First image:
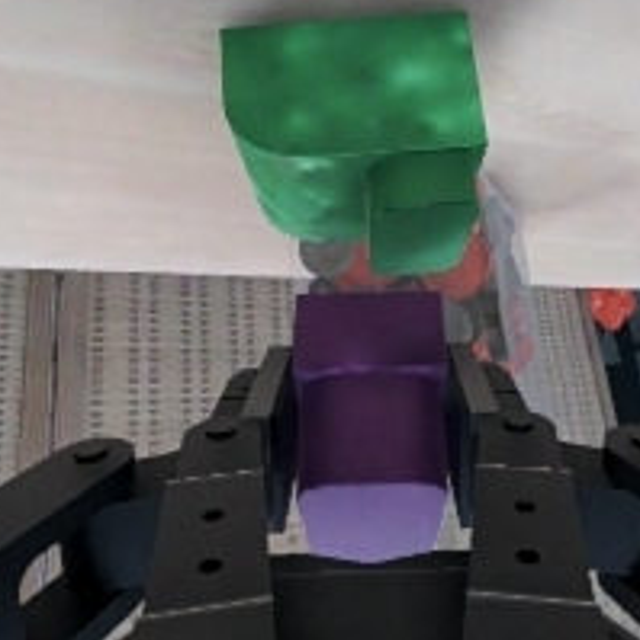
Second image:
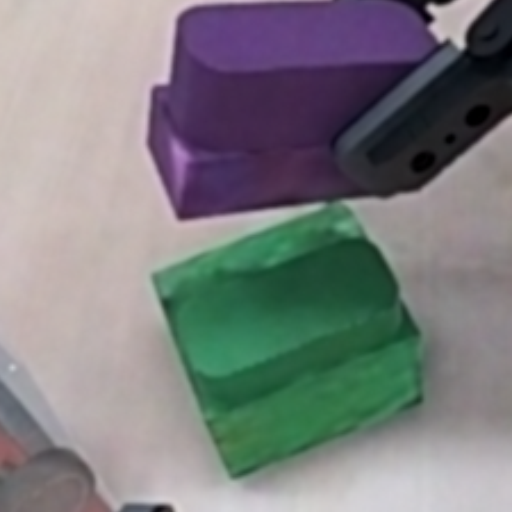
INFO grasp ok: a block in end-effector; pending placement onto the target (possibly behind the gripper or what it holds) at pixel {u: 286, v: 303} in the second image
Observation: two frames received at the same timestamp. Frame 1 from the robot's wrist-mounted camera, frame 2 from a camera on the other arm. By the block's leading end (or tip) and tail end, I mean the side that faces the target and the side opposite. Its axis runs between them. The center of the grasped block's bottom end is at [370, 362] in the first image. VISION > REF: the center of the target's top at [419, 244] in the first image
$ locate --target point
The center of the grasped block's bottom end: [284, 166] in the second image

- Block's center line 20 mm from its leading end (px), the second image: [297, 99]

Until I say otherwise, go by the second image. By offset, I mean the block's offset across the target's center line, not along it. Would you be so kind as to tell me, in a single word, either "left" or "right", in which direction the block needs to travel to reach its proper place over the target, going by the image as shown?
left
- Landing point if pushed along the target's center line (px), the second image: [298, 244]

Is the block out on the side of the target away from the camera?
Yes

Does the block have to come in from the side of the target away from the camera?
Yes

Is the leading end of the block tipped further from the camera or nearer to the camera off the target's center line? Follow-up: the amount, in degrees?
8 degrees nearer
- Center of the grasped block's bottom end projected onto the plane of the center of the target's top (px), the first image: [358, 238]
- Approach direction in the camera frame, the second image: [0.01, 0.51, 0.86]
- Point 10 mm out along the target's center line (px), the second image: [281, 281]
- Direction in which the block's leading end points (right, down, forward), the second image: [-0.25, 0.65, 0.72]
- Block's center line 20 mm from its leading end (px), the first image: [371, 442]
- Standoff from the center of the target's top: 31.9 mm
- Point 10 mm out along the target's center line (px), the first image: [424, 280]

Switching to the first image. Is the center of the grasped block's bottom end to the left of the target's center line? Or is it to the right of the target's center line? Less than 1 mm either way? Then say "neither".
Left

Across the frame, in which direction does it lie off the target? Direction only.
left
